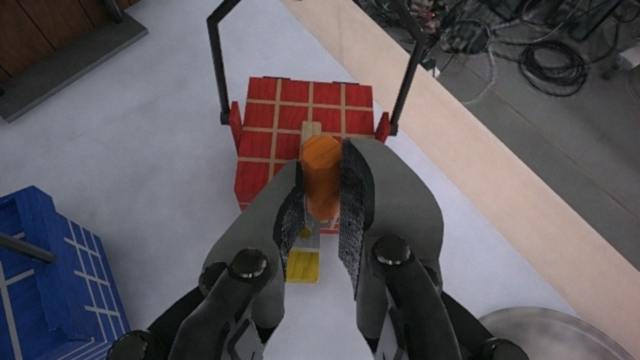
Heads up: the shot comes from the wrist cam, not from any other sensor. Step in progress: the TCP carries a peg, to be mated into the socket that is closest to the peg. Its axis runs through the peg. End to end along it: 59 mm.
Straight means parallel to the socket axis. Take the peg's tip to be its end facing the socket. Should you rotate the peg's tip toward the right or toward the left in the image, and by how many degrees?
Toward the left, 6°
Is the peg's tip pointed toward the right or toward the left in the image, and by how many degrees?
Toward the right, 6°
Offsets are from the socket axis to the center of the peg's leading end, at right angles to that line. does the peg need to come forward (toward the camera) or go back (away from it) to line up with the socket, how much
forward, 1.9 mm
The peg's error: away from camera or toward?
Away from the camera.
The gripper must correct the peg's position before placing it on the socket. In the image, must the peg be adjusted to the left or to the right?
To the left
